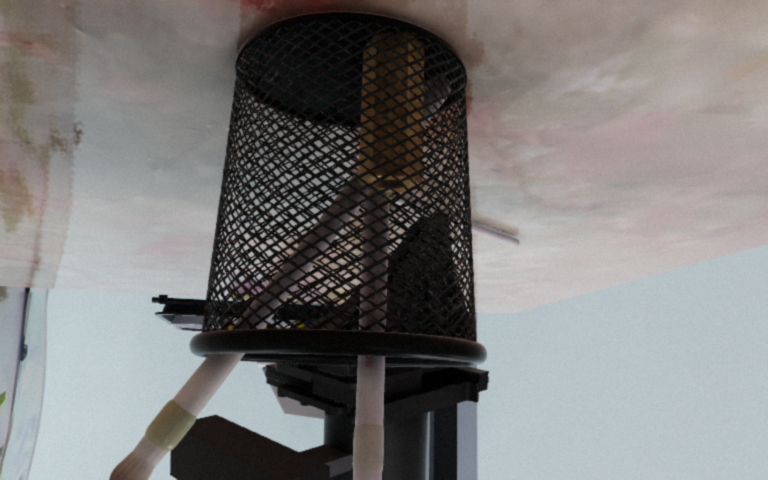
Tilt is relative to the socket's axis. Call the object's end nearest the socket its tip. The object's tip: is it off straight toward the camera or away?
Away, by 12°.
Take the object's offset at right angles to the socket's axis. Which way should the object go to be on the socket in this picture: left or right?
right
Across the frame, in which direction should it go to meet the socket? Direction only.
right
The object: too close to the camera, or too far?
Too far
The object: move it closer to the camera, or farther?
Closer
